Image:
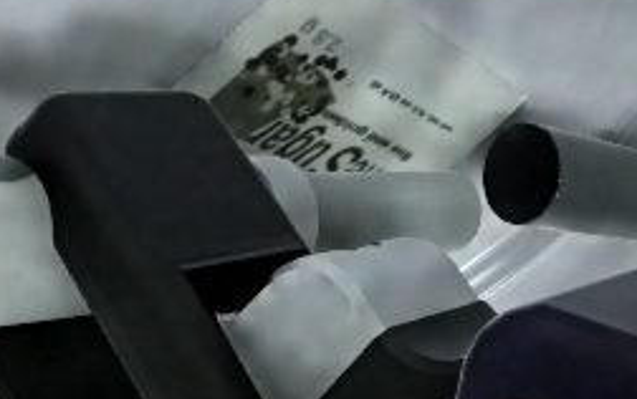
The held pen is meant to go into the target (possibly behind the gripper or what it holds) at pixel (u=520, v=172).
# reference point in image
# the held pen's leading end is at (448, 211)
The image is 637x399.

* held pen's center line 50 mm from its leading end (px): (177, 227)
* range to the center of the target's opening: 18.3 cm
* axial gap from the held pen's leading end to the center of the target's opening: 12 mm

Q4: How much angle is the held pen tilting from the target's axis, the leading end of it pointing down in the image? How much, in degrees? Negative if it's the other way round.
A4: -6

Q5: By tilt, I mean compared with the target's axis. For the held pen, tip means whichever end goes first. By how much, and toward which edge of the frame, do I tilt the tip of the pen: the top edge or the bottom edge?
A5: 6° toward the bottom edge

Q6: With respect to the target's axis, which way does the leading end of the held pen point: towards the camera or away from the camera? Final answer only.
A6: away

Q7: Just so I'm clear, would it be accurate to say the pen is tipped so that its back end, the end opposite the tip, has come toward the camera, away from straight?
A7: Yes

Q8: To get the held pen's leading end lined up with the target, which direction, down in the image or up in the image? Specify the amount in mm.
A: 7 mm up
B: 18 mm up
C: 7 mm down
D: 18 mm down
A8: A

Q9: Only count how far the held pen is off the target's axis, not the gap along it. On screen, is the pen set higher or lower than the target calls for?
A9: lower
